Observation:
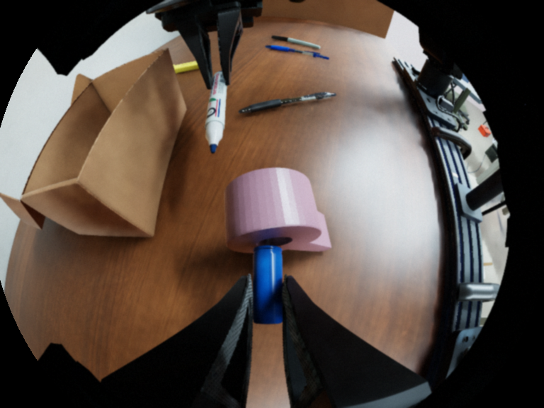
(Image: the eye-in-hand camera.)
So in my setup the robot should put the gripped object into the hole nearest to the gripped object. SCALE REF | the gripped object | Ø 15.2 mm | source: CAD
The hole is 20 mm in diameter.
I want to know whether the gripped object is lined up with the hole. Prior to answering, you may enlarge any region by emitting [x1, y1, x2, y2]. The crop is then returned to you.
[190, 200, 330, 340]
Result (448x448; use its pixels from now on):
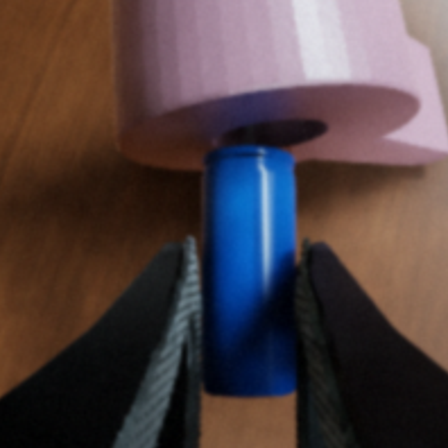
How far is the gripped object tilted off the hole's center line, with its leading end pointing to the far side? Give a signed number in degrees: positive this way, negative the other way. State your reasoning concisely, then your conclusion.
If it were straight, the gripped object would be seen about 78° from end-on
It's seen about 73° from end-on
Its back end leans 78 - 73 = 5° to the near side, so its leading end points to the far side
=> 5
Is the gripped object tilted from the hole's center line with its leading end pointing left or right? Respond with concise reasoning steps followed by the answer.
Leading end at [248, 159]
30 mm back along its center line: [249, 343]
If it were straight, that would be at [273, 341]
The difference has a component of 23.4 px left
At about 6.53 px/mm, that's 23.4 / 6.53 = 3.6 mm
Its back end leans asin(3.6 / 30) = 7° that way, so its leading end points right
=> right
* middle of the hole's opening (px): [271, 136]
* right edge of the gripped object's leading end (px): [294, 158]
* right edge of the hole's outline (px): [329, 128]
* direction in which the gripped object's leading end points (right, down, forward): [-0.01, -0.87, 0.50]
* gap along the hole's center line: 4.0 mm
